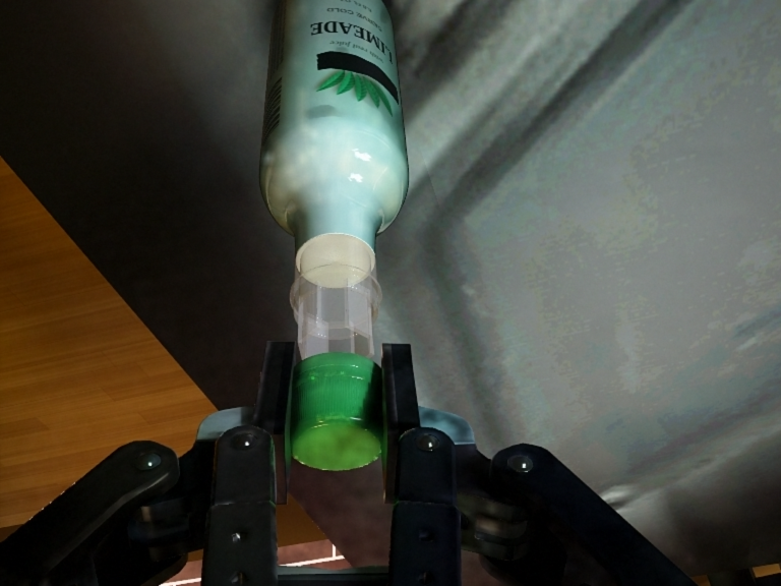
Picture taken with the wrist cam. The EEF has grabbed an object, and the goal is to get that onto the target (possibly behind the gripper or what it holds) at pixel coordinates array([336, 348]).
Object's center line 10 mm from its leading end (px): (336, 413)
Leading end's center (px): (336, 380)
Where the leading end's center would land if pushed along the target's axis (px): (336, 353)
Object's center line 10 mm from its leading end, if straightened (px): (337, 413)
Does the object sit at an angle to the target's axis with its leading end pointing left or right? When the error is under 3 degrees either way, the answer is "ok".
ok
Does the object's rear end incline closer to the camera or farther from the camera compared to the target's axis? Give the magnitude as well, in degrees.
0 degrees
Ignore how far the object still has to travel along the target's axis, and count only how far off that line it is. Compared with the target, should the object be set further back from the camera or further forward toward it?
Further forward
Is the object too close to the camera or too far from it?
Too far
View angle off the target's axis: 53 degrees
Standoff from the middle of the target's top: 8.8 mm
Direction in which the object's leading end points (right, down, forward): [-0.05, -0.75, 0.66]
